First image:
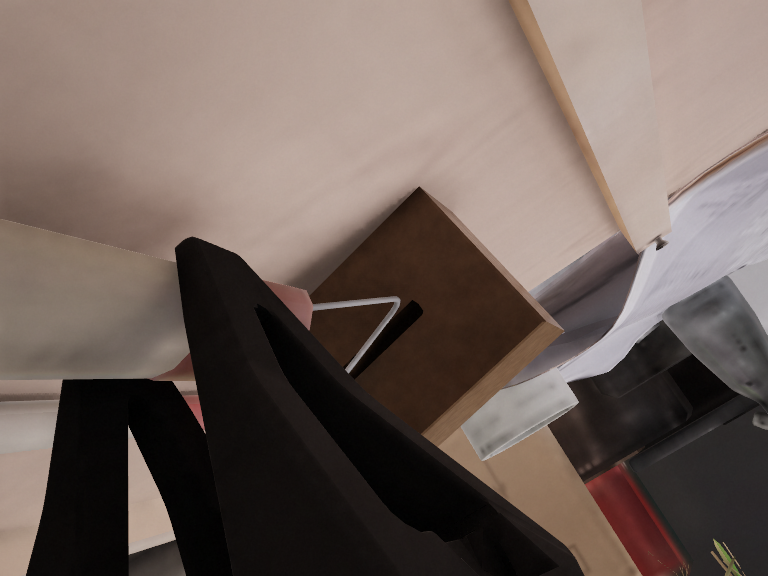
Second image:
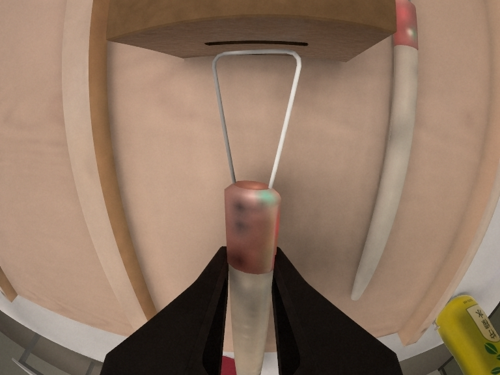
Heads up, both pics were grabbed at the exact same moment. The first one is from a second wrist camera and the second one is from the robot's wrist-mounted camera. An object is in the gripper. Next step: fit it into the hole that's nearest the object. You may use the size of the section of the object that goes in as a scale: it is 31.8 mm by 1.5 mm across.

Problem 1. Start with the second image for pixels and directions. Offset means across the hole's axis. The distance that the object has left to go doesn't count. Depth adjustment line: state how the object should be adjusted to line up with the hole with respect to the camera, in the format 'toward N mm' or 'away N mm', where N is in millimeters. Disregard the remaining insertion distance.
toward 1 mm

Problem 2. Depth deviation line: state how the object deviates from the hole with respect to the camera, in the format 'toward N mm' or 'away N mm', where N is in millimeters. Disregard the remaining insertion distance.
away 1 mm

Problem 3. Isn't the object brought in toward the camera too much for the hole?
No
